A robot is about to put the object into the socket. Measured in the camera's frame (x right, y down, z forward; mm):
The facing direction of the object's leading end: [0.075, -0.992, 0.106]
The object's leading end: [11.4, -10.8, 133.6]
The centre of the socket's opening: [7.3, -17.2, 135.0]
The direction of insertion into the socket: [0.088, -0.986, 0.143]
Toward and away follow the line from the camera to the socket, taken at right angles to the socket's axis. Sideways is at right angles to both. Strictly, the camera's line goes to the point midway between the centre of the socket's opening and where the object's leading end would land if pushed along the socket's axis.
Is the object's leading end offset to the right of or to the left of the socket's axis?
right
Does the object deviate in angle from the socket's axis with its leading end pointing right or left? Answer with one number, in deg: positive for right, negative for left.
-1
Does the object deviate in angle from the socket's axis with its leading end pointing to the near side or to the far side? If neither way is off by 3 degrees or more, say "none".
none
